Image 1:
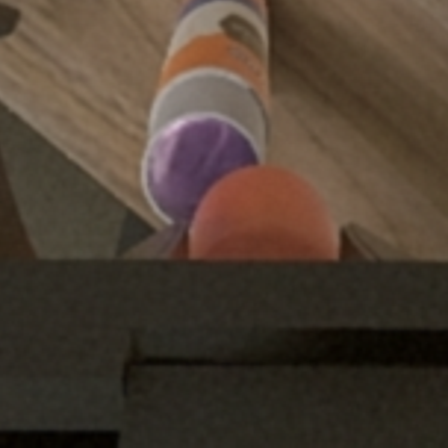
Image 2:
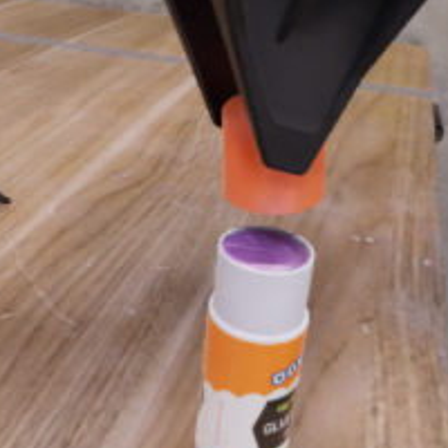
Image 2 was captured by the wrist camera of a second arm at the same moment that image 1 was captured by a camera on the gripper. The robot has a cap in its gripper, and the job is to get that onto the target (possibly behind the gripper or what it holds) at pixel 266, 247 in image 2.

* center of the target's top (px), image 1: (203, 173)
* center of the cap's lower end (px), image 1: (263, 240)
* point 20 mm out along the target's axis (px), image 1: (194, 234)
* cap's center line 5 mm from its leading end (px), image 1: (263, 254)
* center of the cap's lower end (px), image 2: (273, 190)
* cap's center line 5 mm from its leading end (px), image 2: (273, 173)
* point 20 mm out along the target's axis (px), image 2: (275, 176)
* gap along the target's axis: 10 mm
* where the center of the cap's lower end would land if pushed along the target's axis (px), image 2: (269, 222)
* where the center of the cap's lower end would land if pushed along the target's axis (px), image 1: (262, 210)
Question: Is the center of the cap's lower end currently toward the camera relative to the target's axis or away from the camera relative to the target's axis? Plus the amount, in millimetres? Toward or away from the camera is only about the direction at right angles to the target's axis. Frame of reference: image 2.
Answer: 14 mm away
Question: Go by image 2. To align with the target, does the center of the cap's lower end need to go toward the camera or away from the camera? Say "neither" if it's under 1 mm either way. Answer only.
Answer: toward
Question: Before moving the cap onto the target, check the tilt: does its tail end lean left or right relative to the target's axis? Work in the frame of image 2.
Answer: left
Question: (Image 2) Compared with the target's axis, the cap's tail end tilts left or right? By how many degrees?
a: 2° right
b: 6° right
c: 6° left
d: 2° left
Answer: c
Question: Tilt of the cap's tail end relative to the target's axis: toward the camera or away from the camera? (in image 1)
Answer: toward
